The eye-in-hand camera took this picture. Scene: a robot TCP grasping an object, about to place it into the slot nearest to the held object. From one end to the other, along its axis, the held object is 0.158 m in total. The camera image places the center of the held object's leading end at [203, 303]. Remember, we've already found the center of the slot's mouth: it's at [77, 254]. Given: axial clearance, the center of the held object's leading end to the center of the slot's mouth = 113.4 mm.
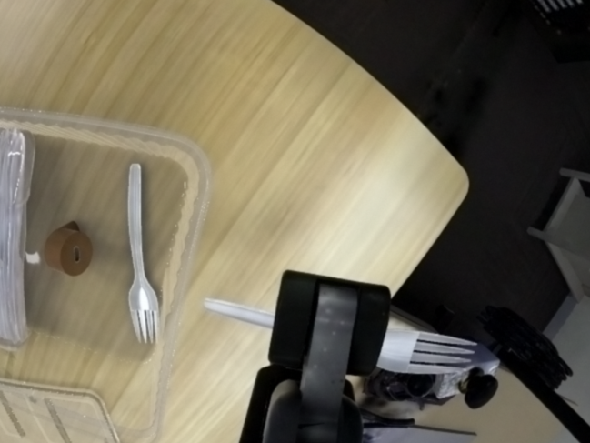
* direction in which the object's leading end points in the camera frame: [-0.94, -0.16, 0.29]
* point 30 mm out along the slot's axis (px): [103, 261]
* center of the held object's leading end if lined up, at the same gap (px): [204, 288]
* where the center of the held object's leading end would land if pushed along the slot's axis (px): [78, 266]
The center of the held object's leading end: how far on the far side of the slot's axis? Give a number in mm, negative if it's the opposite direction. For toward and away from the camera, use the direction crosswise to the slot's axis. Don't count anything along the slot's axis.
4.4
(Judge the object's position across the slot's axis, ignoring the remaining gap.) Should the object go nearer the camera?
Yes
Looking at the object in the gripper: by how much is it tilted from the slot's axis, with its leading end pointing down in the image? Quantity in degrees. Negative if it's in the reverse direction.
1.1
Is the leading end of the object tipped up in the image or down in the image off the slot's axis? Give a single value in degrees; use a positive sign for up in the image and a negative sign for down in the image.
-1.1
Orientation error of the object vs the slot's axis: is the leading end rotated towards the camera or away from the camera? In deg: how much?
0.3° towards
